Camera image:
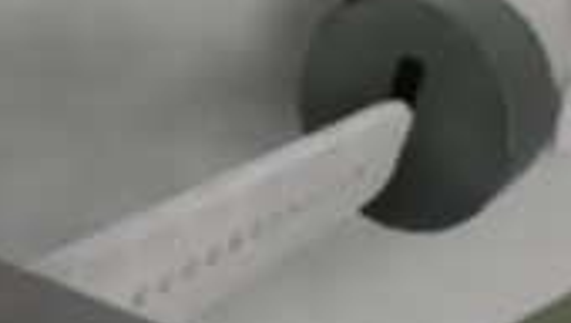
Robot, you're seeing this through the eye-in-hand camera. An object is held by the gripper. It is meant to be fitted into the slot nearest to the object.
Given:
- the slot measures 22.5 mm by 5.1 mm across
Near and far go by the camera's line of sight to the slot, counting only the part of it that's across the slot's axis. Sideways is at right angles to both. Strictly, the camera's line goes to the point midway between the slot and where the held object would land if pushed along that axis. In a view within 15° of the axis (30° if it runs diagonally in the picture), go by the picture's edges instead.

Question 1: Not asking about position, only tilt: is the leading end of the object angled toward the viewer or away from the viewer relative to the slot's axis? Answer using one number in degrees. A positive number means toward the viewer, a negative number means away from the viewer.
+0.7
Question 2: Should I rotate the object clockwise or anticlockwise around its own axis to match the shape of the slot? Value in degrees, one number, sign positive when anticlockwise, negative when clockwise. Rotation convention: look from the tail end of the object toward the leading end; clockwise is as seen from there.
+2.8
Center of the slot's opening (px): (397, 113)
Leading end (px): (400, 139)
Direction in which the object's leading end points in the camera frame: [0.52, -0.09, 0.85]
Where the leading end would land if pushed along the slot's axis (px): (402, 137)
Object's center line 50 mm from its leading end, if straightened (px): (222, 244)
